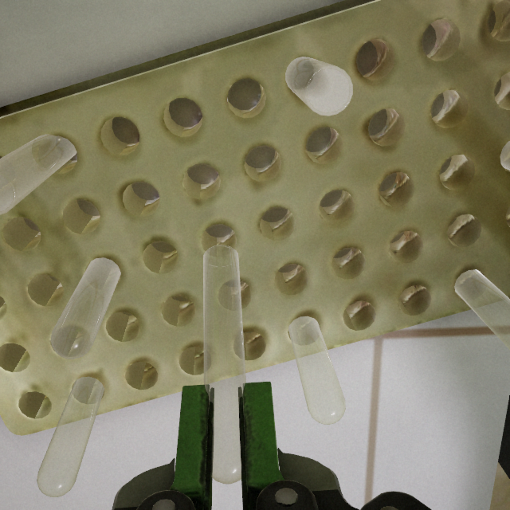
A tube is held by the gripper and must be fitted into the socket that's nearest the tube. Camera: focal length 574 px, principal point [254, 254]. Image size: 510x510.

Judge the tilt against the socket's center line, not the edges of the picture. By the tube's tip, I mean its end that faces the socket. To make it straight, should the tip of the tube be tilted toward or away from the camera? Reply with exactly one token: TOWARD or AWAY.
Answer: AWAY
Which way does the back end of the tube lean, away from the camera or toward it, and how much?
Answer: Away from the camera, 27 degrees.
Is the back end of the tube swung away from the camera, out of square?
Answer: Yes
